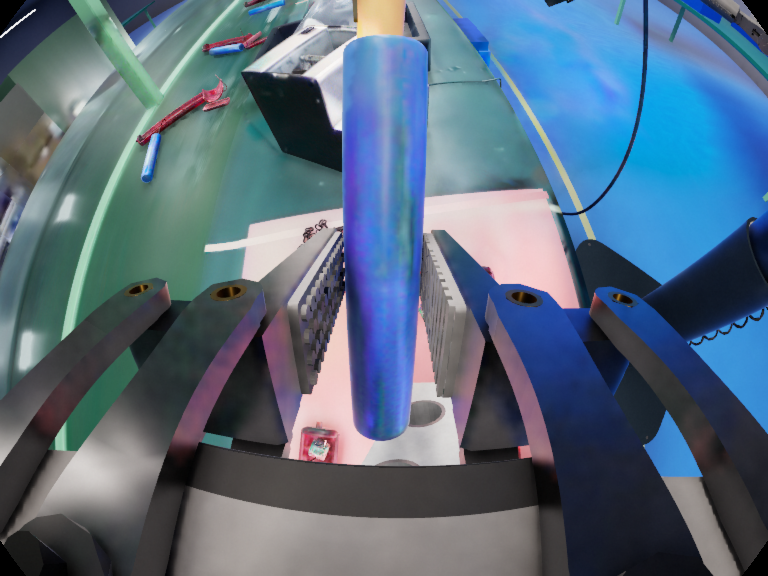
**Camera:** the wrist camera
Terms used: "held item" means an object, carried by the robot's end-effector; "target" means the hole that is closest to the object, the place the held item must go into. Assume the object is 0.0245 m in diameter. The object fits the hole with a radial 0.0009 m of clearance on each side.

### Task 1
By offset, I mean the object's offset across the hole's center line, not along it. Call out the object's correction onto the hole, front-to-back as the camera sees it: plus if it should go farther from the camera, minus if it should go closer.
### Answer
-3 mm
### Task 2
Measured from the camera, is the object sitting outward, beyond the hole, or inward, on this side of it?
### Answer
Outward
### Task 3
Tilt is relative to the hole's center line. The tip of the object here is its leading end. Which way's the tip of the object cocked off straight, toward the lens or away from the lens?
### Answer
Away
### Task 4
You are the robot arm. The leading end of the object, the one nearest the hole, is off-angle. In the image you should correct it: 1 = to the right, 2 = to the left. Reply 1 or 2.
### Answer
1
